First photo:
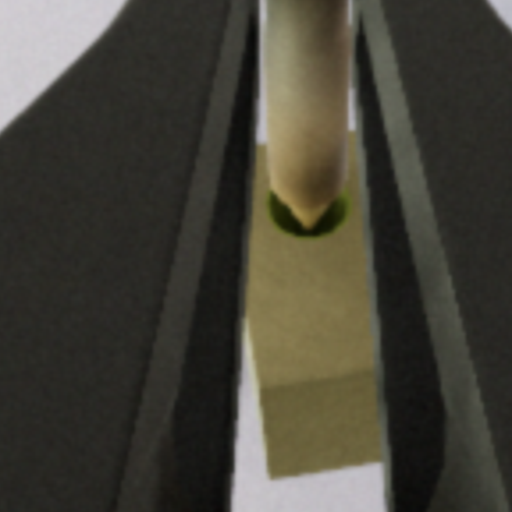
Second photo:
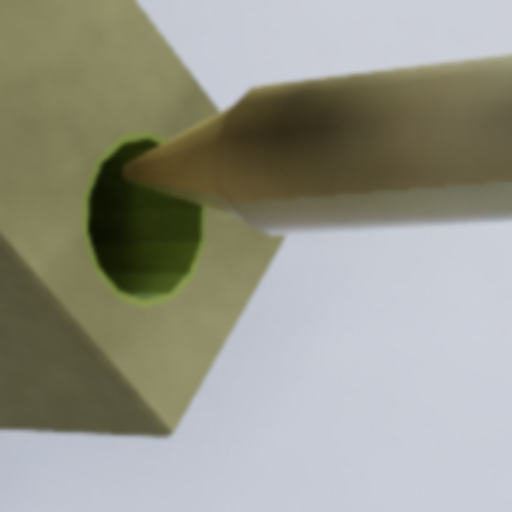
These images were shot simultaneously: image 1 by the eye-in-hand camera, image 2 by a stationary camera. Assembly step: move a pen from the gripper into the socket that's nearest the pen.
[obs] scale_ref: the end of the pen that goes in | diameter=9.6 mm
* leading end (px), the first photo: (308, 225)
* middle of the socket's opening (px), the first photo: (308, 204)
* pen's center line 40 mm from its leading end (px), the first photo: (306, 55)
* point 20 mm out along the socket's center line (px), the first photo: (308, 125)
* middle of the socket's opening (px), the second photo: (146, 218)
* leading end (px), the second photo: (128, 172)
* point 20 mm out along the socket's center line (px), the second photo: (373, 208)
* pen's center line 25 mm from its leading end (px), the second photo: (417, 145)
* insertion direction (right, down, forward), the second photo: [-0.75, 0.08, 0.66]
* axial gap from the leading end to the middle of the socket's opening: 1 mm
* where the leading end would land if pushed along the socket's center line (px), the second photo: (121, 172)
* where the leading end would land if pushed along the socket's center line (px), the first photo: (308, 227)

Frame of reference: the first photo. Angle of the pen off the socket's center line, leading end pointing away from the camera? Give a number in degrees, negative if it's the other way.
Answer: +1

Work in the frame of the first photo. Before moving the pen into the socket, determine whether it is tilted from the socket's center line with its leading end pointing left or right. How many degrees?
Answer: 0°

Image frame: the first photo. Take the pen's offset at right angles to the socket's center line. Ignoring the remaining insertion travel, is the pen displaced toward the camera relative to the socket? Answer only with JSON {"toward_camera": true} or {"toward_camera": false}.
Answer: {"toward_camera": true}

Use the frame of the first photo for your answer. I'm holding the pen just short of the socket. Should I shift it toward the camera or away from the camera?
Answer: I should shift it away from the camera.

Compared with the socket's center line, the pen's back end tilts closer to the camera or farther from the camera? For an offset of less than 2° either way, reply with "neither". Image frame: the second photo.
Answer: neither

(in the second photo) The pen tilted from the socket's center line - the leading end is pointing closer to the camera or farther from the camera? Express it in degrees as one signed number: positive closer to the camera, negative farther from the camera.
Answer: -1
